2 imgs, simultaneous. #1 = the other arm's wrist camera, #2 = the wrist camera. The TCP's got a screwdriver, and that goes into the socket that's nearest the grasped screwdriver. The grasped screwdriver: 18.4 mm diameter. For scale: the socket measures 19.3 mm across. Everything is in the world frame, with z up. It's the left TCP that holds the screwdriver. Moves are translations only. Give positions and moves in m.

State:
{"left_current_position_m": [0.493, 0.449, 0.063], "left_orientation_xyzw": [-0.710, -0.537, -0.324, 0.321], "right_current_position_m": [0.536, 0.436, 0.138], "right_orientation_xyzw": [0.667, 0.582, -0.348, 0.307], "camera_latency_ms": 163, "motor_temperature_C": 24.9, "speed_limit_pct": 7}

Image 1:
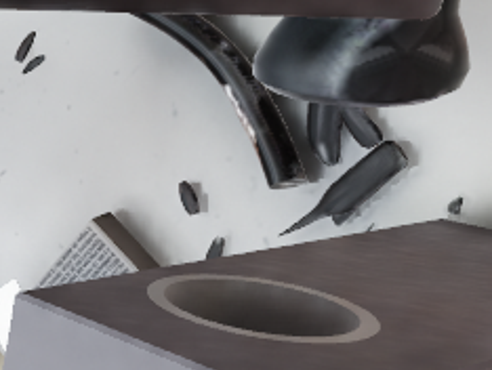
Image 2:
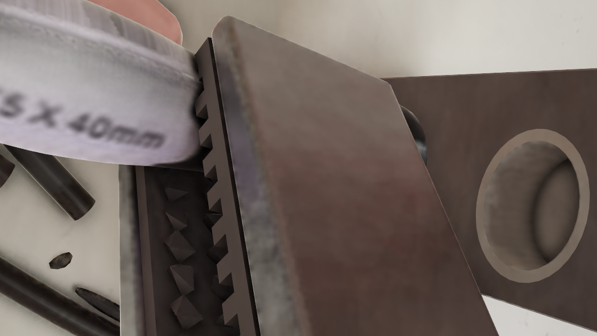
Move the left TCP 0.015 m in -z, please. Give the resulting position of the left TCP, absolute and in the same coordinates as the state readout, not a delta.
[0.493, 0.449, 0.048]
